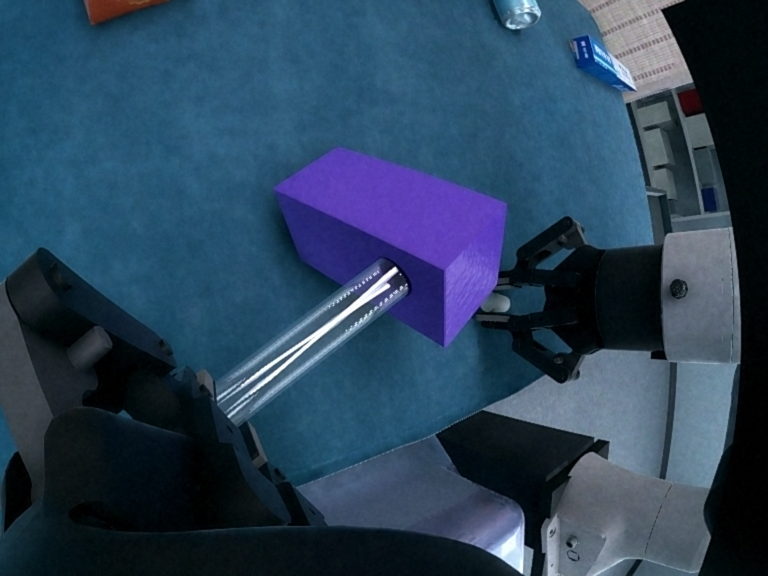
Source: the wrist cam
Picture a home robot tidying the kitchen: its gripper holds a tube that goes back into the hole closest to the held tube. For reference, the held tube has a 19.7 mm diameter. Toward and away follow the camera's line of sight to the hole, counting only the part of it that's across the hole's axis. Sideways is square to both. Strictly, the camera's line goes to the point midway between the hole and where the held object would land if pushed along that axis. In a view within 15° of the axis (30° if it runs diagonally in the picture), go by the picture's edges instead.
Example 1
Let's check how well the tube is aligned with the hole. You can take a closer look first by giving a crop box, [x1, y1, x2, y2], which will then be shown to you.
[270, 190, 480, 400]
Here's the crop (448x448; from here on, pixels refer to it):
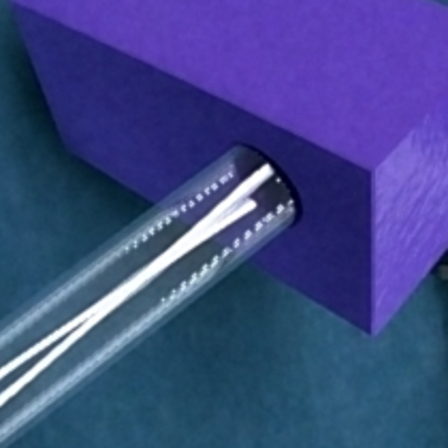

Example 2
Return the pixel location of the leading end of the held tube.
(263,185)

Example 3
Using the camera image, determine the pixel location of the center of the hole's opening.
(259,185)

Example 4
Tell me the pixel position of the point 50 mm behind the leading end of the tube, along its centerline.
(70,332)

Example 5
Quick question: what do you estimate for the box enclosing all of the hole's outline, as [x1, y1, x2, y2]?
[218, 140, 302, 227]

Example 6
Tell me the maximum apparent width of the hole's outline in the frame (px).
109 px

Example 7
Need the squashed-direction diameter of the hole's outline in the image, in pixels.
51 px

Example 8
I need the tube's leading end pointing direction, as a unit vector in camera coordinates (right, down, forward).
[0.74, -0.57, 0.35]

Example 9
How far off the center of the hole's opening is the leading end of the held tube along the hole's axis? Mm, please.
7.1 mm

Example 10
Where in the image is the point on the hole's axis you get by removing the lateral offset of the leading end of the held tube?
(239,204)

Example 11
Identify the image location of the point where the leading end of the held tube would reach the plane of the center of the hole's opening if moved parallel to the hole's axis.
(284,164)

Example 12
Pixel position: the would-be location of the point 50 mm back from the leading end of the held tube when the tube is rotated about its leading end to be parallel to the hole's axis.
(90,350)

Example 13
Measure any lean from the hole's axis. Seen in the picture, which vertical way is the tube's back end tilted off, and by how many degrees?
Up, 5.9°

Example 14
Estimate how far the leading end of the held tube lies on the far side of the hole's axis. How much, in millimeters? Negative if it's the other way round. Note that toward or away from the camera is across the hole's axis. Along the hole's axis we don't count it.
-14.4

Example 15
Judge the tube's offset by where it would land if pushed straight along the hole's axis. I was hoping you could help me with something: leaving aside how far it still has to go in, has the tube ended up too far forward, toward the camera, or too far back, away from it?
forward

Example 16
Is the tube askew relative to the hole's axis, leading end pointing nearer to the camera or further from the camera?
Nearer

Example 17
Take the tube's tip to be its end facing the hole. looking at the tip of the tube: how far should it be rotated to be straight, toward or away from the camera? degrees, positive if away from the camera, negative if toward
+5.2°
